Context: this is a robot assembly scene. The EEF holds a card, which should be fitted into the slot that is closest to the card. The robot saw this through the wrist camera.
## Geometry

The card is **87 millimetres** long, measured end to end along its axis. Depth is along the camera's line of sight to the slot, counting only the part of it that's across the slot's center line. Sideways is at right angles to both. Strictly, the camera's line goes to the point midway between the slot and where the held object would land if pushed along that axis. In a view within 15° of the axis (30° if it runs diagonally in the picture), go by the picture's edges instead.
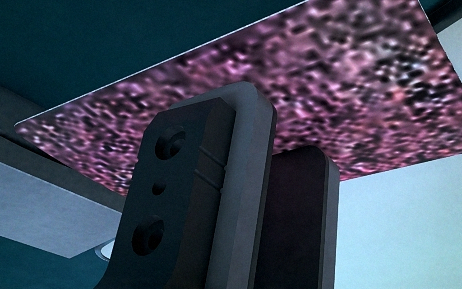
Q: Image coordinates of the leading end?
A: [103, 181]

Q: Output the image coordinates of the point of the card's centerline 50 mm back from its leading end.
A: [272, 131]

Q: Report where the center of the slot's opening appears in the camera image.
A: [41, 151]

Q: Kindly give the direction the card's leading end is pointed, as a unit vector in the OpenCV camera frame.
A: [-0.82, 0.24, 0.52]

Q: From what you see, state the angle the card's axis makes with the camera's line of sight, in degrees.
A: 45°

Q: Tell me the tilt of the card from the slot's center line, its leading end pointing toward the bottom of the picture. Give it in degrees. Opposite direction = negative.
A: -9

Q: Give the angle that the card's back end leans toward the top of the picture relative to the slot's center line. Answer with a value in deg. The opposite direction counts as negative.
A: -9

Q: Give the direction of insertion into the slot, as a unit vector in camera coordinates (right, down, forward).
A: [-0.75, 0.39, 0.54]

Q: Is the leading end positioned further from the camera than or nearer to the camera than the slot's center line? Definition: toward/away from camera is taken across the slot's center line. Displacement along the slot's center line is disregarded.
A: nearer

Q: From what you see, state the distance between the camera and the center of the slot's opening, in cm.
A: 18.3 cm

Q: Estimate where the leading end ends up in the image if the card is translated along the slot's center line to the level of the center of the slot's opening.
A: [26, 224]
